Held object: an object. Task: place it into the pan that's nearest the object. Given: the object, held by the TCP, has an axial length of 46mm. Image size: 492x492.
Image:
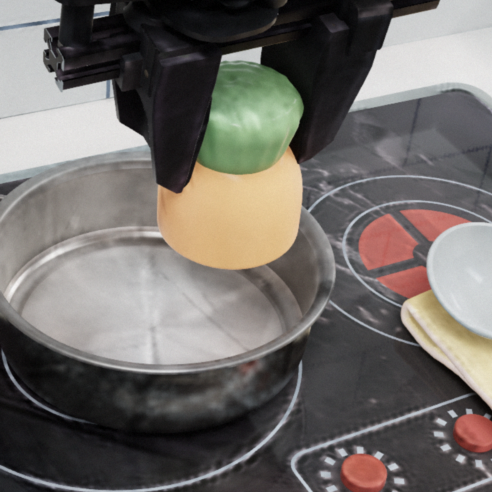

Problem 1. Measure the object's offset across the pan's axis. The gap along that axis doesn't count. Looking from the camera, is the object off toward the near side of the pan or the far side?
Near side

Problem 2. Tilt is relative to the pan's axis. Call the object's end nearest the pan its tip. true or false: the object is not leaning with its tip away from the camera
false

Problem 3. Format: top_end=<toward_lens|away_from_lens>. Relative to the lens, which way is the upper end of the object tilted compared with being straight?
top_end=toward_lens

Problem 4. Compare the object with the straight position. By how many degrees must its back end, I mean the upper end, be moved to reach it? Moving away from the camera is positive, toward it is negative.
+2°

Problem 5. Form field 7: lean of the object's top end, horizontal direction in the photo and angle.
Left, 2°

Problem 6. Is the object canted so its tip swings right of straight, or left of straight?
Right

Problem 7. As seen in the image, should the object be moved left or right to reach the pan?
Left

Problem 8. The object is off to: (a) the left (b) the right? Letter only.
b

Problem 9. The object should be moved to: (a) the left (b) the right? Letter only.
a
